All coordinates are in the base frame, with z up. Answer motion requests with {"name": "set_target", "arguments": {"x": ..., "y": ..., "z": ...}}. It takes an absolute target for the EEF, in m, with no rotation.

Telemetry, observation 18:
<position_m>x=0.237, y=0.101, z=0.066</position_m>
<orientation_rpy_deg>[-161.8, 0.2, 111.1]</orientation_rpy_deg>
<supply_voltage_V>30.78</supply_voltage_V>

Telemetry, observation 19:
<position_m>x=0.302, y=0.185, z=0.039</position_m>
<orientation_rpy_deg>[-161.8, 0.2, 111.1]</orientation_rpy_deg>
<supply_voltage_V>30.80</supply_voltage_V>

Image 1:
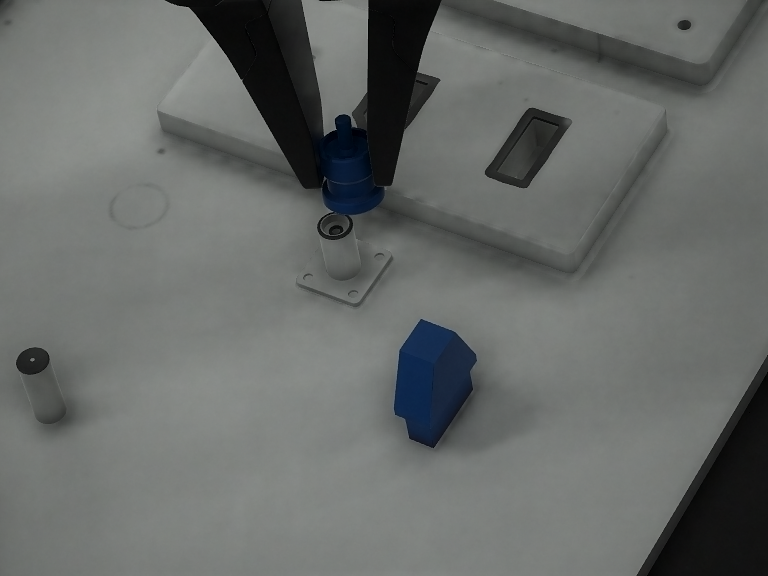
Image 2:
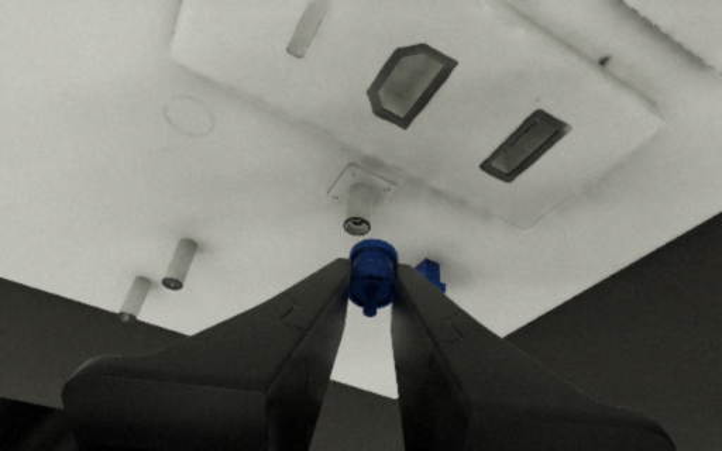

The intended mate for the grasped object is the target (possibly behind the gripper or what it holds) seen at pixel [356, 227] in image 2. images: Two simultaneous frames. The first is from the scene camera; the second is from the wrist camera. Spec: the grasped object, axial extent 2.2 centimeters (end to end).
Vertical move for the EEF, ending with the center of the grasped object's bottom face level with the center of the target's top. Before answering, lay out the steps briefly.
Now at x=0.302, y=0.185, z=0.039
Move by x=0.000, y=0.000, z=-0.010
x: 0.302 + 0.000 = 0.302
y: 0.185 + 0.000 = 0.185
z: 0.039 - 0.010 = 0.029
Final answer: {"name": "set_target", "arguments": {"x": 0.302, "y": 0.185, "z": 0.029}}
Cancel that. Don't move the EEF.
{"name": "set_target", "arguments": {"x": 0.302, "y": 0.185, "z": 0.039}}
